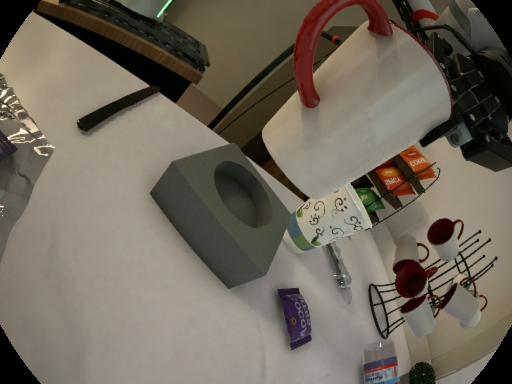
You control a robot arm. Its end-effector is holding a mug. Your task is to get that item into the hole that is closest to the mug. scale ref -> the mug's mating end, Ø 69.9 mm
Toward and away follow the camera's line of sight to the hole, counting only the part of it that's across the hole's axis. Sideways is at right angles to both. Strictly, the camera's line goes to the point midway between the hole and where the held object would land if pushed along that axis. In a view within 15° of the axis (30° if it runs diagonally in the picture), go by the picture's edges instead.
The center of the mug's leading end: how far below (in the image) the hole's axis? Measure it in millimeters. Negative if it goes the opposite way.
+3.8
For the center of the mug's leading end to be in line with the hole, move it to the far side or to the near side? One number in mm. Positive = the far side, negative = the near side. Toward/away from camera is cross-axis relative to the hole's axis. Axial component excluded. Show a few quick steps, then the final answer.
Leading end at [293, 162], hole at [245, 192]
Gap along the axis ≈ 54.3 mm
Pushed straight in, it lands at [242, 200]
Its miss has a component of 7.0 px to the near side
Scale that way ≈ 0.6 px/mm
Offset = 7.0 / 0.6 = 11.7 mm
Final answer: +11.7
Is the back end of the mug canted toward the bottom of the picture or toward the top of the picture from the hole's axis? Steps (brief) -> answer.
Leading end at [293, 162]
50 mm back along its center line: [347, 119]
If it were straight, that would be at [348, 121]
The difference has a component of 2.7 px toward the top of the picture
At about 1.48 px/mm, that's 2.7 / 1.48 = 1.8 mm
Its back end leans asin(1.8 / 50) = 2° that way, so its leading end points toward the bottom of the picture
Final answer: Up
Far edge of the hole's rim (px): [259, 182]
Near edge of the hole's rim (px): [226, 206]
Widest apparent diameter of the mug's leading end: 90 px
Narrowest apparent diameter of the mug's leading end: 24 px
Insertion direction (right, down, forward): [-0.71, 0.52, 0.47]
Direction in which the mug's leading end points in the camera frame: [-0.68, 0.55, 0.48]
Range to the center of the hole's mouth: 17.8 cm
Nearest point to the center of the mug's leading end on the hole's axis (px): [293, 156]
